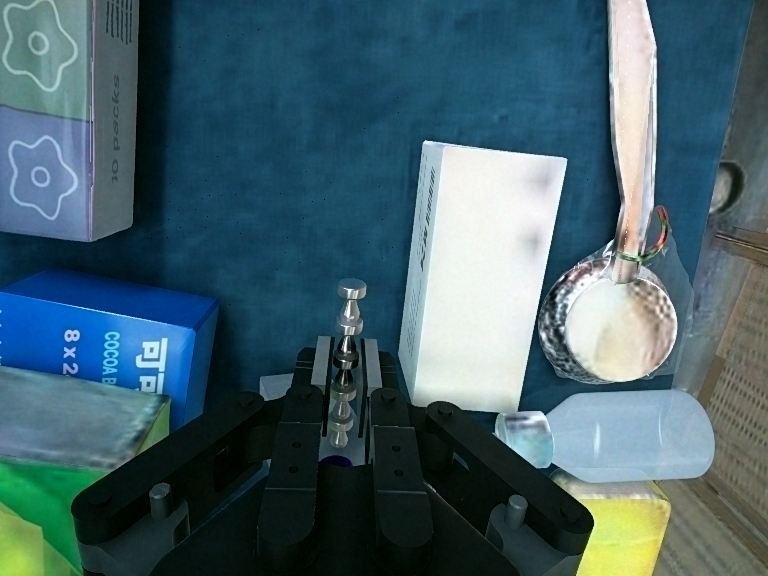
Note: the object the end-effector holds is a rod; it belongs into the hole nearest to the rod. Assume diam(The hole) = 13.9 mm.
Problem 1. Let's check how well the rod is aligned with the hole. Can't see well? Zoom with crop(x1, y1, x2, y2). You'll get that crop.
crop(260, 330, 420, 490)
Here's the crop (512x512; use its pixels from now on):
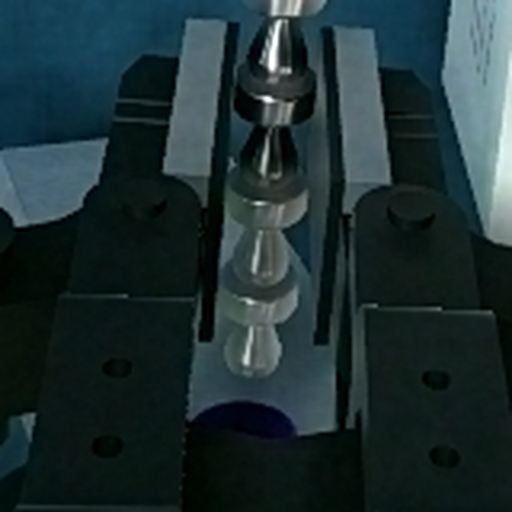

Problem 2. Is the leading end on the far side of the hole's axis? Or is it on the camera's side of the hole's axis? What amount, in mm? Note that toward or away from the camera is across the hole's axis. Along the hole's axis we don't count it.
4 mm to the far side

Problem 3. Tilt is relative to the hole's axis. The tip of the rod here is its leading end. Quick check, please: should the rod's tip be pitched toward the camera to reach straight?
Yes
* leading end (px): [251, 365]
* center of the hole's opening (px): [242, 433]
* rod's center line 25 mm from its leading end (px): [264, 218]
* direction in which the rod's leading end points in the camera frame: [-0.10, 0.91, 0.40]
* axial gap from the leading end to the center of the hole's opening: 8 mm
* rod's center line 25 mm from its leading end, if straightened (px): [262, 204]
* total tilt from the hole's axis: 8°
